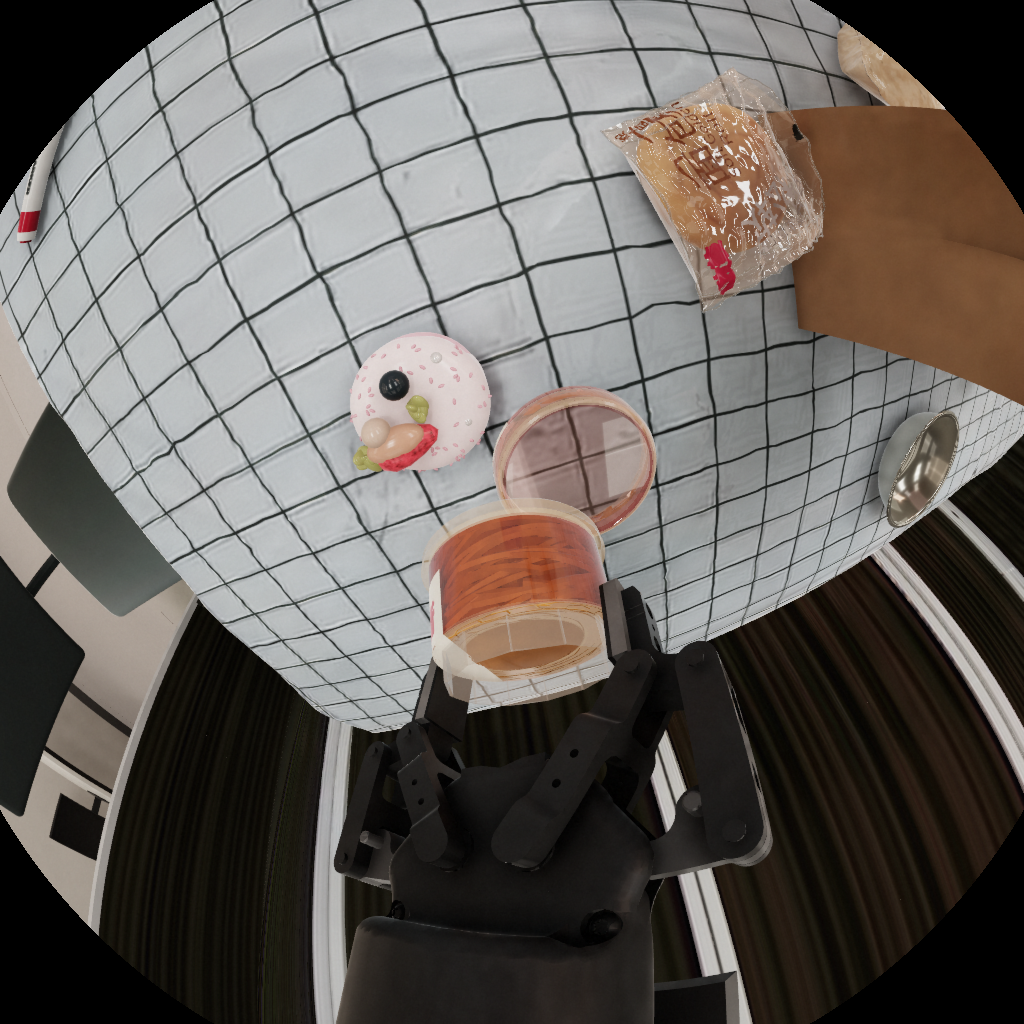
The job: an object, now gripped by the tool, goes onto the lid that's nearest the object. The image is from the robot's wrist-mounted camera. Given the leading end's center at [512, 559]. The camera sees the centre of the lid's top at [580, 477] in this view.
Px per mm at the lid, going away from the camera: 1.9
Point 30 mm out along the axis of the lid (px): [600, 517]
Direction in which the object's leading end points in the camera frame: [-0.13, -0.73, 0.67]
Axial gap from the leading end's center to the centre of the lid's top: 11 mm
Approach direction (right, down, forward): [-0.12, -0.58, 0.81]
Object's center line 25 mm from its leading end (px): [520, 606]
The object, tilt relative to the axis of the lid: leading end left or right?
Right
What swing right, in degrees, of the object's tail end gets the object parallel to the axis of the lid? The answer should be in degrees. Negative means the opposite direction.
2
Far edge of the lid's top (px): [594, 538]
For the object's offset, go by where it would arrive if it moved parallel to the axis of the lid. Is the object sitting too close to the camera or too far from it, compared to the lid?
Too far
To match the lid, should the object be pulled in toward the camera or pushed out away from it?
Pulled in
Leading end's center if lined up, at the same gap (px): [587, 490]
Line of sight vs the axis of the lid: 35°
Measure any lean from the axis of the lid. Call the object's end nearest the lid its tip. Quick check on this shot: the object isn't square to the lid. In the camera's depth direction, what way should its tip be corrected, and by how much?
Away from the camera, 11°
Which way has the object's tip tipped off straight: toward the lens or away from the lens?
Toward the lens, by 11°.
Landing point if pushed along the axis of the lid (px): [510, 545]
